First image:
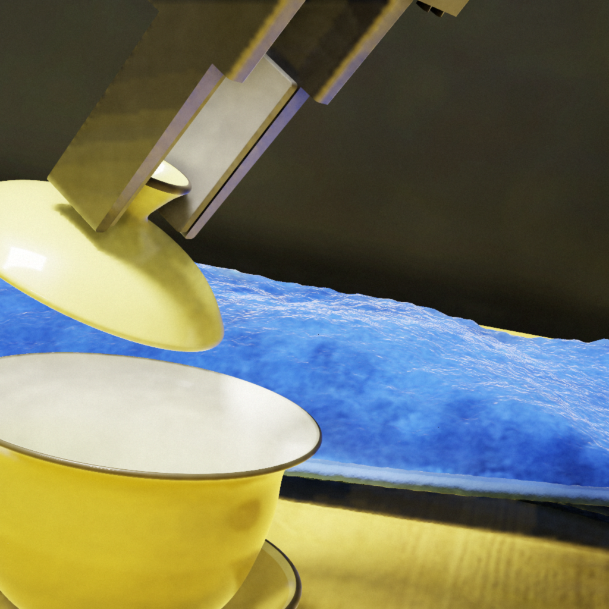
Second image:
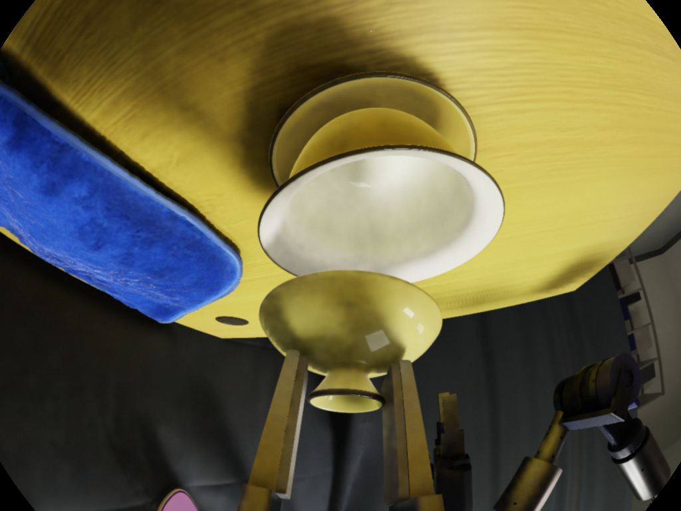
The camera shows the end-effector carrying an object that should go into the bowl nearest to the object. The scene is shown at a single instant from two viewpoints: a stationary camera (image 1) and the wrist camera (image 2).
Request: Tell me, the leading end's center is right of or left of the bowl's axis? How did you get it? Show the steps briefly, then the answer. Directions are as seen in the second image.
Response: Leading end at [350, 330], bowl at [384, 243]
Gap along the axis ≈ 25.7 mm
Pushed straight in, it lands at [347, 273]
Its miss has a component of 39.3 px left
Scale that way ≈ 2.46 px/mm
Offset = 39.3 / 2.46 = 16.0 mm
Answer: left

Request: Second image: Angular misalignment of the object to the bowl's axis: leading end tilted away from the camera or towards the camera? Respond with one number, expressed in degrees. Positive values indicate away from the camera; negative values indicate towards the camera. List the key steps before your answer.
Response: If it were straight, the object would be seen about 78° from end-on
It's seen about 60° from end-on
Its rear end leans 78 - 60 = 18° towards the camera, so its leading end points away from the camera
Answer: 18

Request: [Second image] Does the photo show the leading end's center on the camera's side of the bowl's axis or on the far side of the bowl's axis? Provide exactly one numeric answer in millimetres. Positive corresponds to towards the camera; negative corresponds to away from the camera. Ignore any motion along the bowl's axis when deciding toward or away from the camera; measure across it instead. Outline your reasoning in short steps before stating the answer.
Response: The second image: leading end at [350, 330], bowl at [384, 243]
The first image: leading end at [85, 273], bowl at [134, 408]
Let g be the gap along the axis, d the offset away from the second image's camera, and s the offset to the right in the second image
s ≈ -16.0 mm
In the second image it looks 33.6 mm out along the axis: 0.87 g + 0.49 d + 0.04 s = 33.6
In the first image it looks -16.3 mm across the axis (right is positive): -0.92 d - 0.39 s = -16.3
Solving: g = 25.6 mm, d = 24.5 mm
Answer: -24.5
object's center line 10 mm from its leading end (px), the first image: [102, 238]
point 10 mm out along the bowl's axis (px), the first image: [139, 368]
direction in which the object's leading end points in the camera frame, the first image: [-0.46, 0.86, 0.24]
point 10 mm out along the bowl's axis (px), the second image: [387, 268]
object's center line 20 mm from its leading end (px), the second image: [347, 375]
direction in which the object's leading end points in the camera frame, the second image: [0.06, -0.70, 0.71]
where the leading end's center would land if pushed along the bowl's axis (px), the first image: [73, 371]

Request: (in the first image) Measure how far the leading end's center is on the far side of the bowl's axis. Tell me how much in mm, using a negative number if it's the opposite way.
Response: 24.6
